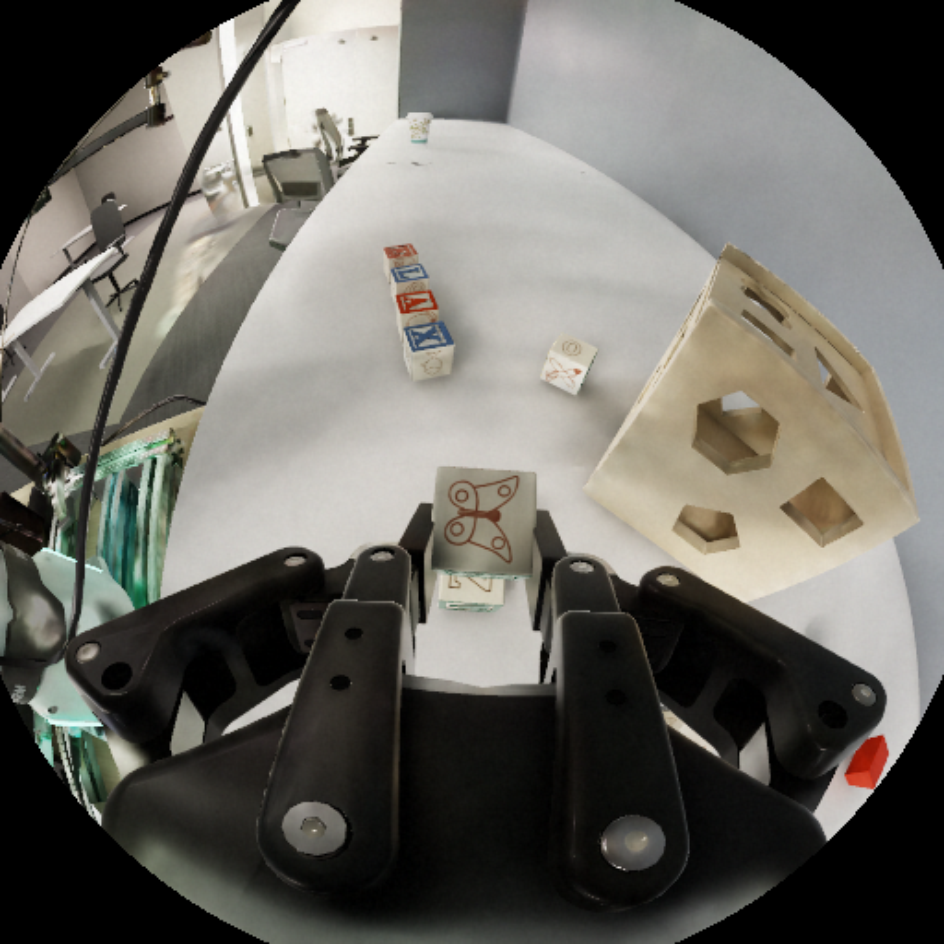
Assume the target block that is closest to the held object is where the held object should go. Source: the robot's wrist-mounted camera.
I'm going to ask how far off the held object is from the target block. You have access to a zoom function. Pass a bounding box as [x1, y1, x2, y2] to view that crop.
[400, 420, 610, 630]
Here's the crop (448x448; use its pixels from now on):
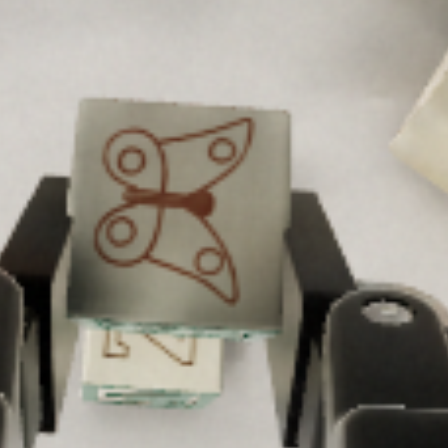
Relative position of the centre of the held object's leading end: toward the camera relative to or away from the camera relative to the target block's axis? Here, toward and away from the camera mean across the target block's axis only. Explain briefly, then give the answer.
Lower end at (177, 246), target block at (156, 319)
Gap along the axis ≈ 36.2 mm
Pushed straight on, it lands at (158, 301)
Its miss has a component of 17.7 px away from the camera
Scale that way ≈ 4.5 px/mm
Offset = 17.7 / 4.5 = 3.9 mm
=> away
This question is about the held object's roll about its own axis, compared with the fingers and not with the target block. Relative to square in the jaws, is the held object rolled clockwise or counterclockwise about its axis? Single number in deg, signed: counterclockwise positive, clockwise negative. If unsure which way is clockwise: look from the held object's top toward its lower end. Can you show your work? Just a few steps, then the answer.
Across its lower end, its midline runs from (90, 240) to (265, 251)
Square in the fingers, that would run from (90, 241) to (265, 250)
So it's rolled about 1° clockwise
=> -1
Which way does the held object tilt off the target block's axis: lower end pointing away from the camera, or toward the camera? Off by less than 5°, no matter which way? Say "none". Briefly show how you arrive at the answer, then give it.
Lower end at (177, 246)
30 mm back along its center line: (180, 209)
If it were straight, that would be at (203, 173)
The difference has a component of 40.0 px toward the camera
At about 6.89 px/mm, that's 40.0 / 6.89 = 5.8 mm
Its top leans asin(5.8 / 30) = 11° that way, so its lower end points away from the camera
=> away
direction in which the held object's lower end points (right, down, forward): [0.02, 0.34, 0.94]
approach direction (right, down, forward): [-0.08, 0.49, 0.87]
